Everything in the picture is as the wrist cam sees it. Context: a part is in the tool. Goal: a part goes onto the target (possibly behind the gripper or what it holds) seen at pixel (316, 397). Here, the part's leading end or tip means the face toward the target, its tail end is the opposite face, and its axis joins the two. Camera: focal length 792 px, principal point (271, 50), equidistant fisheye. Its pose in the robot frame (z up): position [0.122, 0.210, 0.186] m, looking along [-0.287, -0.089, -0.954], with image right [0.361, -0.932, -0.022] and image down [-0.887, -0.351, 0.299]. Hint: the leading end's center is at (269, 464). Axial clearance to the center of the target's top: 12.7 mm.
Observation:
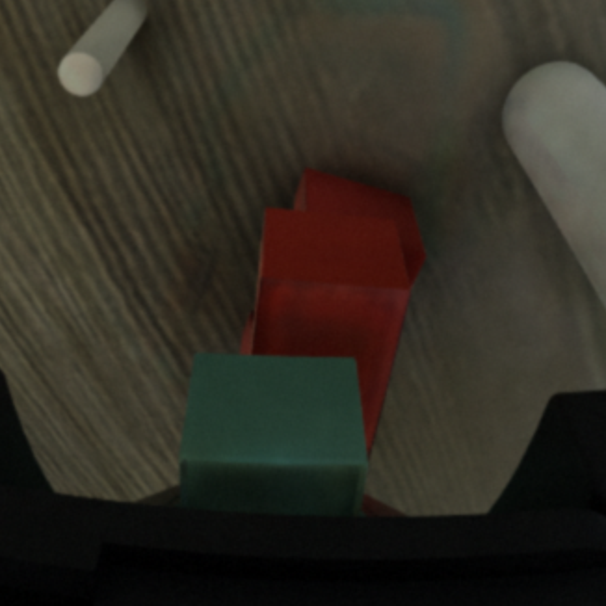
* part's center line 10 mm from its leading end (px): (269, 500)
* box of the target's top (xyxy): [234, 277, 413, 491]
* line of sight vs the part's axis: 47°
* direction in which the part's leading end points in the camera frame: [0.01, -0.29, 0.96]
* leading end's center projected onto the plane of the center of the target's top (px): (271, 422)
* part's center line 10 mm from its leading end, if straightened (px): (268, 500)
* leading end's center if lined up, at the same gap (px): (317, 439)

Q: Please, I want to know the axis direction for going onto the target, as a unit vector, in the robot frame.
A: [0.00, 0.00, -1.00]

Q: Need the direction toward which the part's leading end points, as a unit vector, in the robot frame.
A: [-0.02, 0.00, -1.00]

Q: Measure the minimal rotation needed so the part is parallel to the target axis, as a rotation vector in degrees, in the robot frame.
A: [0, -1, 0]

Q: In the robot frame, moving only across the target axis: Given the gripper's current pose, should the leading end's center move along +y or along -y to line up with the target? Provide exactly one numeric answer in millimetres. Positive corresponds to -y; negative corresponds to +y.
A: +6.1

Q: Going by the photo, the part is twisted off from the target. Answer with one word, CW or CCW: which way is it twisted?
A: CCW

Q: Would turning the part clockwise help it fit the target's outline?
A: Yes.

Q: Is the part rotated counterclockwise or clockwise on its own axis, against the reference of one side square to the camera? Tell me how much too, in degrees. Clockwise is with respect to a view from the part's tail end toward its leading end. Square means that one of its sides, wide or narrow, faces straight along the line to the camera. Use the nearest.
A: clockwise, 1°

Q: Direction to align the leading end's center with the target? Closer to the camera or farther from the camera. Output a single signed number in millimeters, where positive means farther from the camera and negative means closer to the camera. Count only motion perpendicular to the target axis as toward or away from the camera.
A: -7.6

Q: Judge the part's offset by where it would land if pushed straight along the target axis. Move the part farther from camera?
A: No

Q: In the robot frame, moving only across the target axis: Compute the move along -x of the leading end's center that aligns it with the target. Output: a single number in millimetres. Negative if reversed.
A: -10.6
